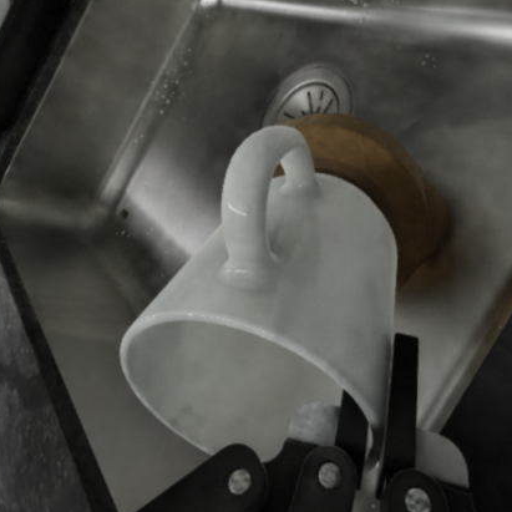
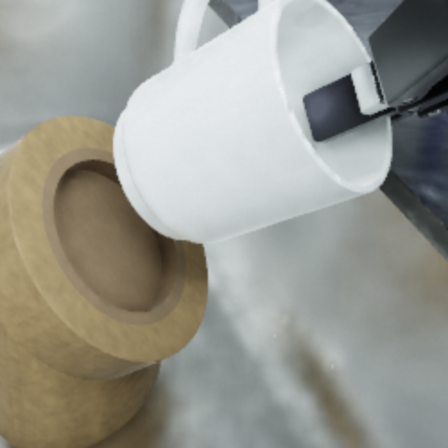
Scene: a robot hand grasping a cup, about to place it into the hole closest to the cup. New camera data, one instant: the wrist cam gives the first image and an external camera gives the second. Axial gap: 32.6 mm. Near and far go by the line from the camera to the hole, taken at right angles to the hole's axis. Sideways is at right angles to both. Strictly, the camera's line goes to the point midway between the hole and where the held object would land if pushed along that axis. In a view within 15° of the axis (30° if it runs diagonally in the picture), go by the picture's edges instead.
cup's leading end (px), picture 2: x=166, y=170
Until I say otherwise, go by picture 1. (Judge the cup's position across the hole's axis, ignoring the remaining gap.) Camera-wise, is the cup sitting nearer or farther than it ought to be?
nearer
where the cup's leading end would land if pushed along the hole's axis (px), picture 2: x=117, y=200
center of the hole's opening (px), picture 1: x=318, y=229
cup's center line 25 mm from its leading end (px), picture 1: x=304, y=265
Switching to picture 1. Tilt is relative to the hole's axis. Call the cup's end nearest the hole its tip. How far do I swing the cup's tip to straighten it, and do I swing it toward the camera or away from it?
6°, away from the camera
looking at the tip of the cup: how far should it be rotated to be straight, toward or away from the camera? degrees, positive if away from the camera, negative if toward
+6°
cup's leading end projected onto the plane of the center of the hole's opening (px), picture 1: x=330, y=204
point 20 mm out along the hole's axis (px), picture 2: x=149, y=217
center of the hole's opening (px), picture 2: x=119, y=234
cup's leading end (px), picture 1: x=318, y=232
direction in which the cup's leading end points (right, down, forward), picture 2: [-0.72, 0.24, 0.65]
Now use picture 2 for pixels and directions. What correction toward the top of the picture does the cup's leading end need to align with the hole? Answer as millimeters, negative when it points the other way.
-14
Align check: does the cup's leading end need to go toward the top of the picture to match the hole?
no
